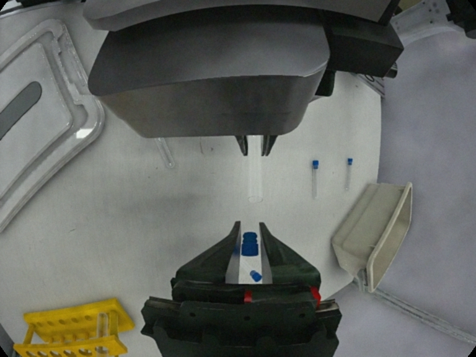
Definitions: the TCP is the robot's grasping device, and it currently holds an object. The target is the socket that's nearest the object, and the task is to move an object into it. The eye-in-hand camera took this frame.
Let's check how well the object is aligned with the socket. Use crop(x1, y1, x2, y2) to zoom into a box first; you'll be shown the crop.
crop(200, 170, 300, 270)
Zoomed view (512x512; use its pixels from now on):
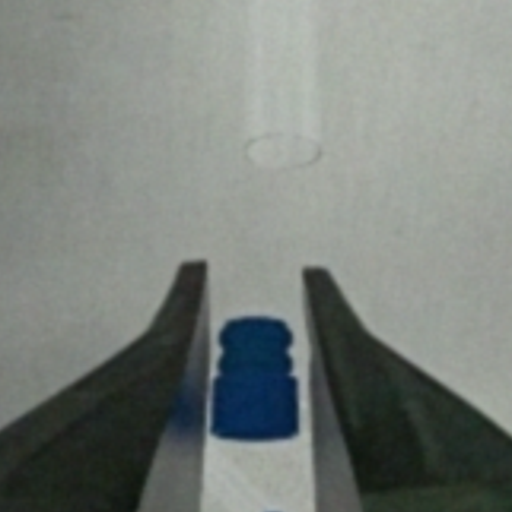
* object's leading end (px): (255, 324)
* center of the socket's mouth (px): (282, 152)
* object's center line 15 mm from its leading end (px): (254, 423)
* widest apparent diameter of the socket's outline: 73 px
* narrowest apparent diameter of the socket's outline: 32 px
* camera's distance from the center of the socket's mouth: 15.9 cm
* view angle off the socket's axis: 64°
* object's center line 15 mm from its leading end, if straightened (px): (253, 423)
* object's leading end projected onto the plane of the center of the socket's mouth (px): (257, 165)

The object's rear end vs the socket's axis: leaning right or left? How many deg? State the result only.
0°

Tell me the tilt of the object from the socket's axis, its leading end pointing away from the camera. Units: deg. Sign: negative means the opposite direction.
-2

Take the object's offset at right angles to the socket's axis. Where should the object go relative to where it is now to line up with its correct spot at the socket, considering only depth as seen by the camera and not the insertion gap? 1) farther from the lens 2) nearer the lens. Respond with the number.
2
